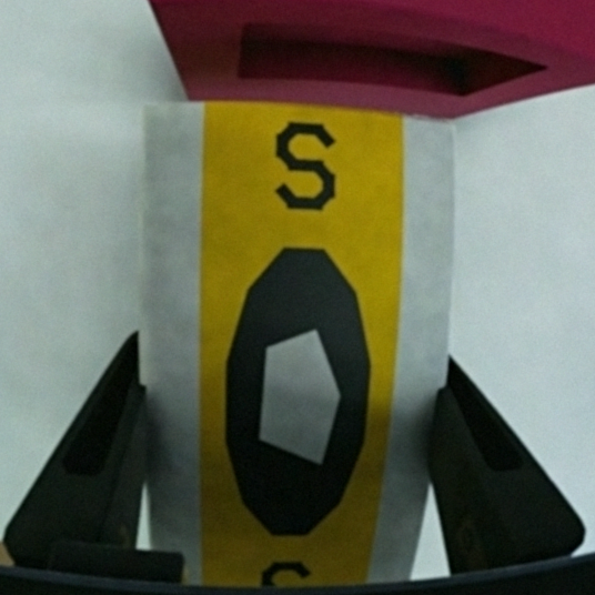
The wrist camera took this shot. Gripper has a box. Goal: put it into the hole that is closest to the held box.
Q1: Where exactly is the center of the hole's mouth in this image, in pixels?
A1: (381, 63)

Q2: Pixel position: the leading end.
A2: (294, 131)

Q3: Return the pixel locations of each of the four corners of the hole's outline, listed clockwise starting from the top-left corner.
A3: (242, 22), (551, 67), (462, 97), (237, 79)

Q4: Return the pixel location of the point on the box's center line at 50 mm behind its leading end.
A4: (290, 326)

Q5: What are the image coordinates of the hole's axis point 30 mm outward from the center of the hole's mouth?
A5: (383, 175)

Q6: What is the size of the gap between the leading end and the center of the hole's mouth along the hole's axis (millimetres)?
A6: 19.2 mm

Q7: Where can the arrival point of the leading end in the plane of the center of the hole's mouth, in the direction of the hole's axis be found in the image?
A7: (293, 60)

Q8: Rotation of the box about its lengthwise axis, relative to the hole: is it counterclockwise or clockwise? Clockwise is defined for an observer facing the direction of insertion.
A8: Counterclockwise

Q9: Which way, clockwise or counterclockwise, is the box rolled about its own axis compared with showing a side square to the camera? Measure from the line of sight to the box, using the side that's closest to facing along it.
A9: Clockwise

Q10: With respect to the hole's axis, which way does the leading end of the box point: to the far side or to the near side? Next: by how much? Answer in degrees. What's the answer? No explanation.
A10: Far side, 8.5 deg
